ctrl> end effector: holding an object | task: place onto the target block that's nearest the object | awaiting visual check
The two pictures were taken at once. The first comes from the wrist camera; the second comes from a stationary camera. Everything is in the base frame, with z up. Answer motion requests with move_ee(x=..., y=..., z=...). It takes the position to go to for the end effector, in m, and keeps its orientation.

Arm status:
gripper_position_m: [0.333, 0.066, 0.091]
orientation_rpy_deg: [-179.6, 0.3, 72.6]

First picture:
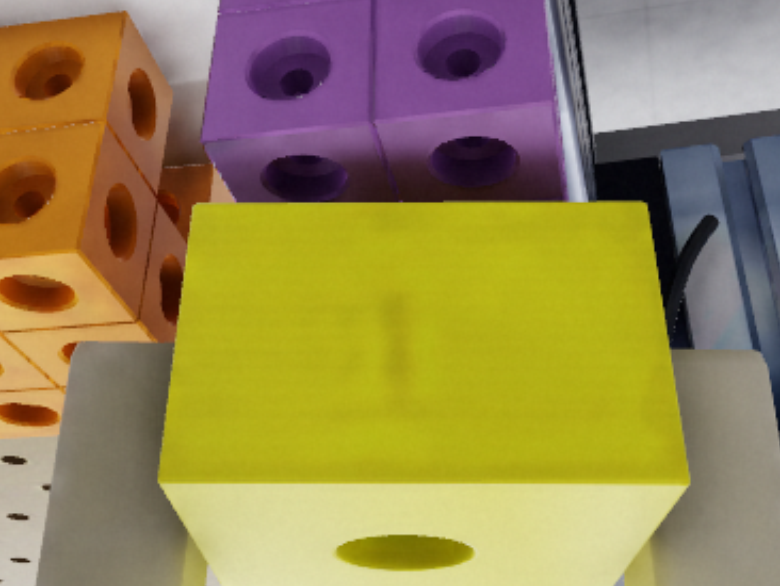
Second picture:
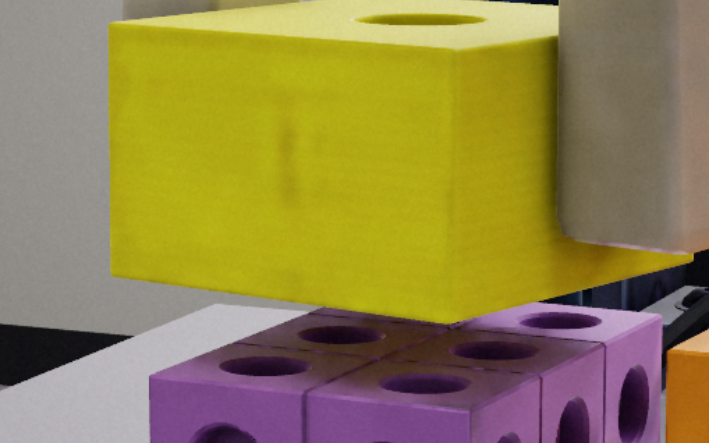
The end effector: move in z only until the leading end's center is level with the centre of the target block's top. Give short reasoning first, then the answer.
Now at [0.333, 0.066, 0.091]
Move by [0.000, 0.000, -0.009]
x: 0.333 + 0.000 = 0.333
y: 0.066 + 0.000 = 0.066
z: 0.091 - 0.009 = 0.082
Final answer: move_ee(x=0.333, y=0.066, z=0.082)
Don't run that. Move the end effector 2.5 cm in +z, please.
move_ee(x=0.333, y=0.066, z=0.116)
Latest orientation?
[-179.6, 0.3, 72.6]
